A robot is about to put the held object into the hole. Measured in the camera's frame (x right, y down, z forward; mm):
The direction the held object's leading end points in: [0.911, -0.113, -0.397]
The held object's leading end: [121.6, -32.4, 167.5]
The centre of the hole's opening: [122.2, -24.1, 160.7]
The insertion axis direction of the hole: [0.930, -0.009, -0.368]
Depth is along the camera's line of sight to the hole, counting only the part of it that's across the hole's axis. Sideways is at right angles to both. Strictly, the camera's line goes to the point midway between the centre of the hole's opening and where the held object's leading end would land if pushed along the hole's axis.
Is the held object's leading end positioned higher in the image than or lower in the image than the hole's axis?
higher

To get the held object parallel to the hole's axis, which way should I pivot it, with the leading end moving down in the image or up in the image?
down

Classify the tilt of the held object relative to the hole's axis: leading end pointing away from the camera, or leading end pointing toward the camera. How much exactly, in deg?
1° toward

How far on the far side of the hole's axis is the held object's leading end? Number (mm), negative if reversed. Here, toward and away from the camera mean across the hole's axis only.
7.2
